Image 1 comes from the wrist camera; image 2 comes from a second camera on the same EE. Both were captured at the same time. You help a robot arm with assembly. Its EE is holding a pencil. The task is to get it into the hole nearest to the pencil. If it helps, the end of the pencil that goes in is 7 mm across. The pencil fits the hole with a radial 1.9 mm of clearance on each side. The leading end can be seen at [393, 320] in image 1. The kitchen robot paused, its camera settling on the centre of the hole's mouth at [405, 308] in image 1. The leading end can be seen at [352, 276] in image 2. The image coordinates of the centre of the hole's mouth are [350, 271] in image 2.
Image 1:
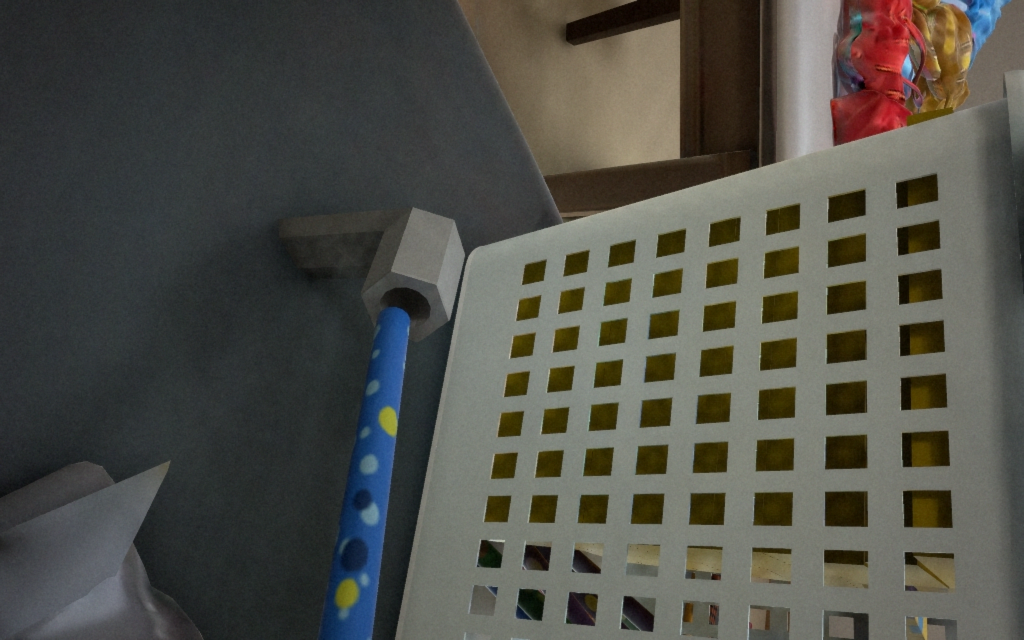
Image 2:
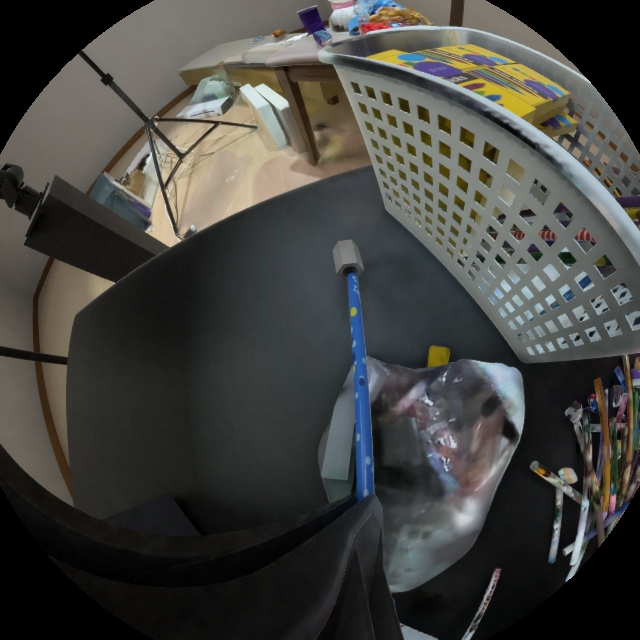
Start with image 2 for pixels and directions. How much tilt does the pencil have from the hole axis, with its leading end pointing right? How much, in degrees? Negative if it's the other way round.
4
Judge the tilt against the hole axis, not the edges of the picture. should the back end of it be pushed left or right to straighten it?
right
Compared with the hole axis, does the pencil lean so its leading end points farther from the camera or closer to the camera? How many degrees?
farther, 9 degrees
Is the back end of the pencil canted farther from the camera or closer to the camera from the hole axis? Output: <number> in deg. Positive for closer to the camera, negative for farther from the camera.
9
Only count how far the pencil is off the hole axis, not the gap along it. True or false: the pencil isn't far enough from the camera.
False
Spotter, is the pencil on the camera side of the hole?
No
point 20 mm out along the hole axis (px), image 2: [354, 294]
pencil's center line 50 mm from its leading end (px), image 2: [357, 334]
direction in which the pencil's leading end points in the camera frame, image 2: [0.03, -0.75, 0.66]
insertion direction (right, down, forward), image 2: [-0.07, -0.83, 0.55]
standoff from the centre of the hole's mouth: 2.7 mm
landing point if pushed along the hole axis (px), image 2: [351, 274]
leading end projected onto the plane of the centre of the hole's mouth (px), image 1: [396, 312]
